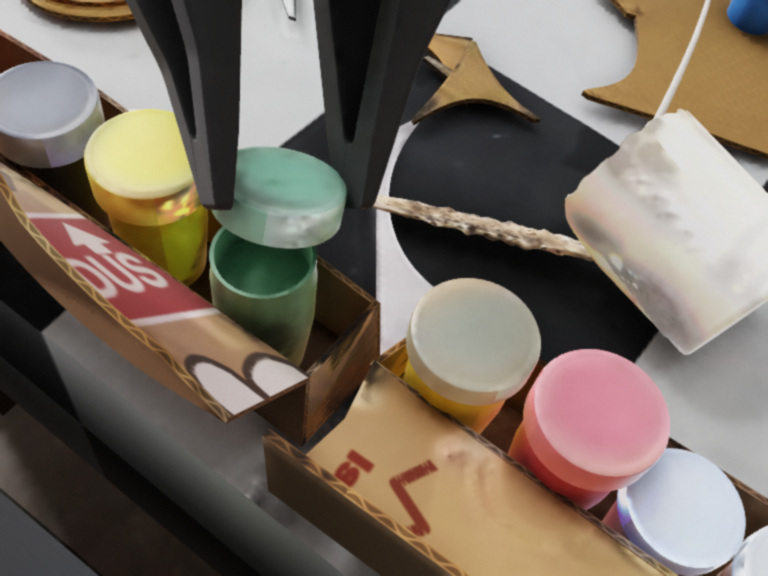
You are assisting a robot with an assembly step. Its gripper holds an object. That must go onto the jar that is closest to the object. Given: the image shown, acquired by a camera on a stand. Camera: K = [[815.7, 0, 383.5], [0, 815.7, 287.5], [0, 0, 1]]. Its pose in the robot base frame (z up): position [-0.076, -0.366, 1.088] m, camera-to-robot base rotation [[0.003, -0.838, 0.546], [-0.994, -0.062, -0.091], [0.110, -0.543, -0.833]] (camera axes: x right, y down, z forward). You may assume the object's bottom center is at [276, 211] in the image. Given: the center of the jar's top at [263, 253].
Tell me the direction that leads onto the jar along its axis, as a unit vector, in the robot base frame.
[0.00, 0.00, -1.00]
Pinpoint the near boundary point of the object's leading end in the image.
[280, 248]
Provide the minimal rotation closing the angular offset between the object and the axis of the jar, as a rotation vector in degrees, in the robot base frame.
[-7, -20, 0]
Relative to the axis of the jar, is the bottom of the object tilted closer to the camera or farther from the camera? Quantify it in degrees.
closer, 19°
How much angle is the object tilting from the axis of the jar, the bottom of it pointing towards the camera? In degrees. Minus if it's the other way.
+19
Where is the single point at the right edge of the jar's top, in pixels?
[317, 253]
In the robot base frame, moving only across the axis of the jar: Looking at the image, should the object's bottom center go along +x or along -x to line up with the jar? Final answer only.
-x
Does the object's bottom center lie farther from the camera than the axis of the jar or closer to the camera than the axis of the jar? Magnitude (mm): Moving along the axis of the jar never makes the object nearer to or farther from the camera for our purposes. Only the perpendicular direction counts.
farther, 6.9 mm
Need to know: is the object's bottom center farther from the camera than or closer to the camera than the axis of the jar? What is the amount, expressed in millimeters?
farther, 6.9 mm
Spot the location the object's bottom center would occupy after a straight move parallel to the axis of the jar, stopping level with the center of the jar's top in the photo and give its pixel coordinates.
[276, 230]
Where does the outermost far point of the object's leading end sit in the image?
[272, 177]
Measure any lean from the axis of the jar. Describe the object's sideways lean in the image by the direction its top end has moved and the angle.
Right, 8°
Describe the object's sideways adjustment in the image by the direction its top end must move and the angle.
Left, 8°
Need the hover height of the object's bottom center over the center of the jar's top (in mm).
7.5 mm
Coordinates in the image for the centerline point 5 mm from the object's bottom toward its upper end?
[279, 192]
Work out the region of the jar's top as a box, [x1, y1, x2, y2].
[209, 211, 317, 298]
